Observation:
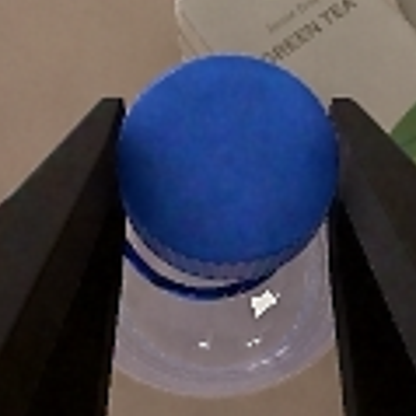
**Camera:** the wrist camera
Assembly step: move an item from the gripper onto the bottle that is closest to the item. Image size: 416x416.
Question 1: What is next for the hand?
Swing the item's tail end 3.3° toward the bottom of the picture, pivoting on its leading end. Shift the item 3 mm left and 2 mm toward the bottom of the picture. Then guide it straight on.
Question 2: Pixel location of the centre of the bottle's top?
(205, 195)
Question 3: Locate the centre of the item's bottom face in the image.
(226, 178)
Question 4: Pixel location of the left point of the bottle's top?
(116, 194)
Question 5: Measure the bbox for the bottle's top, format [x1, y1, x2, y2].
[117, 112, 293, 281]
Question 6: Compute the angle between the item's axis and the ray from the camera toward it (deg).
14.6
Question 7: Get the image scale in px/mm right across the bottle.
7.0
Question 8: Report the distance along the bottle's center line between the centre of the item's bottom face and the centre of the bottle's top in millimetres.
Can't tell exactly from nearly end-on: probably 0 to 12 mm. A side view would settle it.
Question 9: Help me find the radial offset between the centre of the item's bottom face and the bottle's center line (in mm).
3
